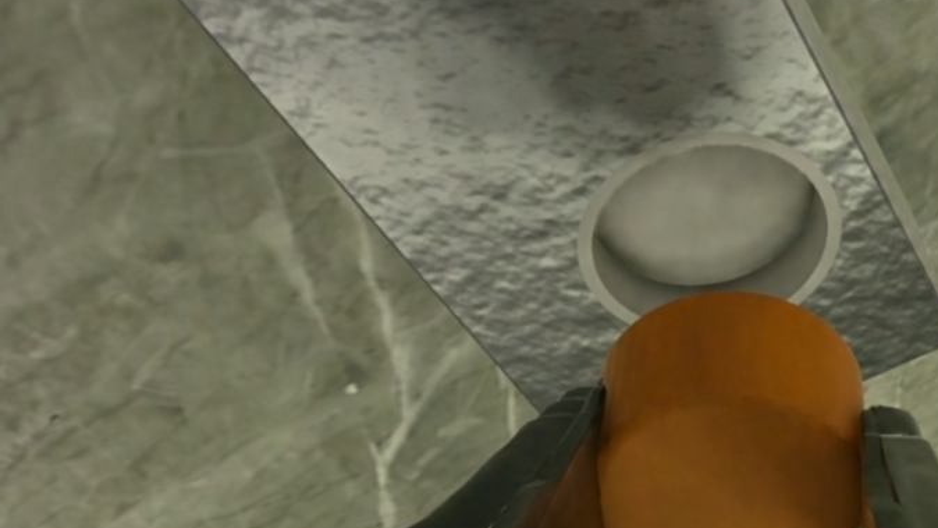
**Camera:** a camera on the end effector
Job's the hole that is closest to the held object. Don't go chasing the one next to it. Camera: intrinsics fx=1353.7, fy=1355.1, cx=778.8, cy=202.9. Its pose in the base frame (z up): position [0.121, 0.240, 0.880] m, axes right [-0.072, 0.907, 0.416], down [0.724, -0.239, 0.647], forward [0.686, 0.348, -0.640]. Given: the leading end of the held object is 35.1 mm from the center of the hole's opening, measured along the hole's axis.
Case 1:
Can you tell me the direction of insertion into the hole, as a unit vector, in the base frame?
[0.10, 0.27, -0.96]
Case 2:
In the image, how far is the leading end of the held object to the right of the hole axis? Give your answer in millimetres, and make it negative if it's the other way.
-1.1
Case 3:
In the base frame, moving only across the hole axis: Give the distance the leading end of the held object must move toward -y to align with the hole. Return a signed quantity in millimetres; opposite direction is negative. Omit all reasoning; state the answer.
-2.1
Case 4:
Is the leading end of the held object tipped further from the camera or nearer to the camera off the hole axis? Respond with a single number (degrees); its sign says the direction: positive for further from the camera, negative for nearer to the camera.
+5
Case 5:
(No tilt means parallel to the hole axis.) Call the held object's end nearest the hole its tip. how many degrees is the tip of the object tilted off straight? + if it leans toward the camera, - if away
-5°
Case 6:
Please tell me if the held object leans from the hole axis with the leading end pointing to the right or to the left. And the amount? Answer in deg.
Right, 8°
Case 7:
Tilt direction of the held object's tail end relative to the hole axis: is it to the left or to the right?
Left
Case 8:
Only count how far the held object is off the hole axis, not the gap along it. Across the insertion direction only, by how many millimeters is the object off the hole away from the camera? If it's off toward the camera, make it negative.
-7.8 mm
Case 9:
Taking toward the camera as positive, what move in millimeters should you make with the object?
-7.8 mm
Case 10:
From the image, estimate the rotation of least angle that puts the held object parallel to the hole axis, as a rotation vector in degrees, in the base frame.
[-9, 4, 0]
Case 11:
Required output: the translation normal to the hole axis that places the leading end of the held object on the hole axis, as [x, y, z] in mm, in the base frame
[7.5, 2.1, 1.4]
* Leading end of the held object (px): (731, 395)
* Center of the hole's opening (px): (711, 241)
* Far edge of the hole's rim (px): (727, 326)
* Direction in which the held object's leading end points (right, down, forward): [-0.01, -0.56, 0.83]
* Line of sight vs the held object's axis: 42°
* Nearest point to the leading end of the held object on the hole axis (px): (750, 441)
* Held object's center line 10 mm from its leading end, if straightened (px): (744, 466)
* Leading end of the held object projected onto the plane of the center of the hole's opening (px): (694, 196)
